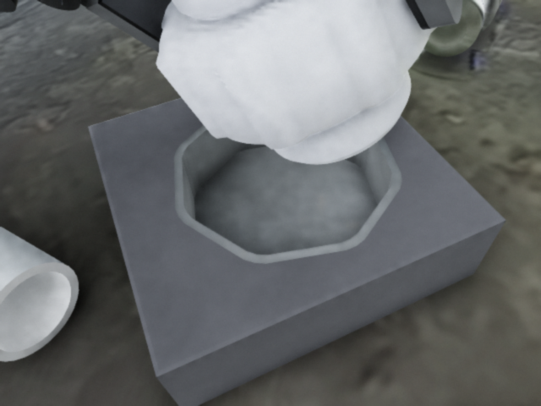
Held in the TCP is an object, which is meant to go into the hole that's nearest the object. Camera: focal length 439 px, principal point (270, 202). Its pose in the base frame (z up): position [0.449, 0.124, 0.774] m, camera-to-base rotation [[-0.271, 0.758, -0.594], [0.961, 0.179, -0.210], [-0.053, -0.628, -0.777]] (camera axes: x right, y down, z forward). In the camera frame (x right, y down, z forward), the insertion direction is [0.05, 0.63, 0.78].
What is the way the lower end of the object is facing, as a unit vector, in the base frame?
[-0.08, 0.41, -0.91]
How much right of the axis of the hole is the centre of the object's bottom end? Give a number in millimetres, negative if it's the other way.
+16
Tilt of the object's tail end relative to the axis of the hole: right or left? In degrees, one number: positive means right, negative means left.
-25
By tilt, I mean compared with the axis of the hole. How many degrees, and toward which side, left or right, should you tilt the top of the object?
25 degrees, right
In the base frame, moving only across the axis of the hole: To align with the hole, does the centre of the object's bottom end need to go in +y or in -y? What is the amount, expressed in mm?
15 mm -y
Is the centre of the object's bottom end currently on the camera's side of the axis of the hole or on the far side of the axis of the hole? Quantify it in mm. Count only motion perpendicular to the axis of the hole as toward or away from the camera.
3 mm to the far side
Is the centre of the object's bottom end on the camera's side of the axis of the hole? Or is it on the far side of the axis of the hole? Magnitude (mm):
3 mm to the far side
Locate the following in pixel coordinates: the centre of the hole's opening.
(283, 165)
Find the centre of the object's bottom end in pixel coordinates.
(338, 112)
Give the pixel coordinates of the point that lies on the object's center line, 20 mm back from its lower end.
(311, 57)
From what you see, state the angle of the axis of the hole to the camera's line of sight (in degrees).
44
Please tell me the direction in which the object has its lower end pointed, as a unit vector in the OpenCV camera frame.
[0.46, 0.58, 0.67]
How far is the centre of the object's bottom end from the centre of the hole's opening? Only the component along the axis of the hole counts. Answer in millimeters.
19 mm
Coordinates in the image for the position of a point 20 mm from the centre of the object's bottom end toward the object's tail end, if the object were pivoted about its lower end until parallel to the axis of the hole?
(343, 51)
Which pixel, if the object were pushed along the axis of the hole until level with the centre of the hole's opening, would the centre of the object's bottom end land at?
(334, 159)
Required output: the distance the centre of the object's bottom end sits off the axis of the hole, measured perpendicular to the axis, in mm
17
